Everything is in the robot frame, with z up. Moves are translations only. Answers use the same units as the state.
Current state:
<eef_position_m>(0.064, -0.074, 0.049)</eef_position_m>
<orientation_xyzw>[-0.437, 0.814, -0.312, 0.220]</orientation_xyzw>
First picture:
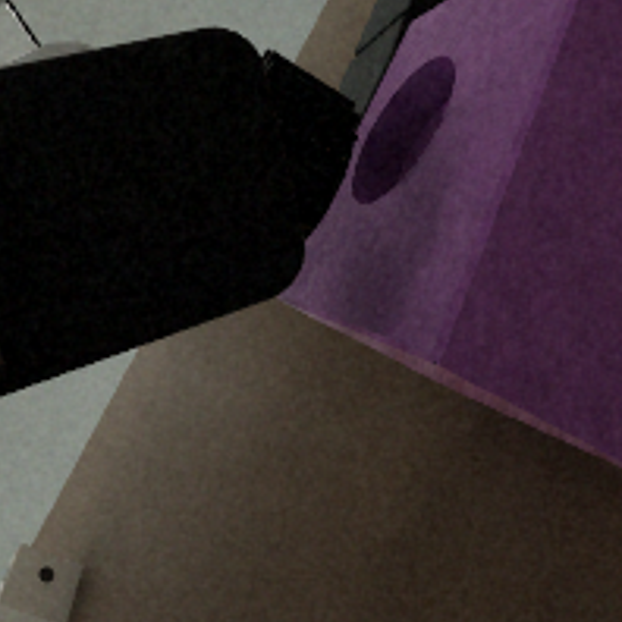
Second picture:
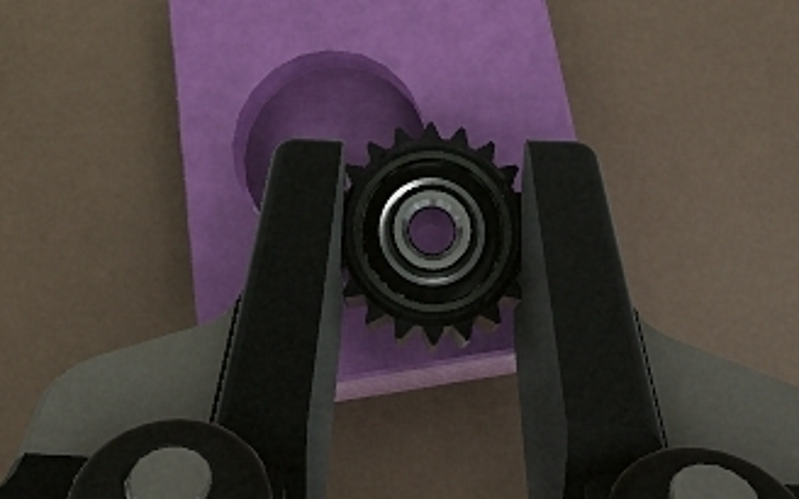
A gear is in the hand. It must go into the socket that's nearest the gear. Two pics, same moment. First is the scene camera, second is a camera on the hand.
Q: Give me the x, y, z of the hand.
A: (0.064, -0.074, 0.049)
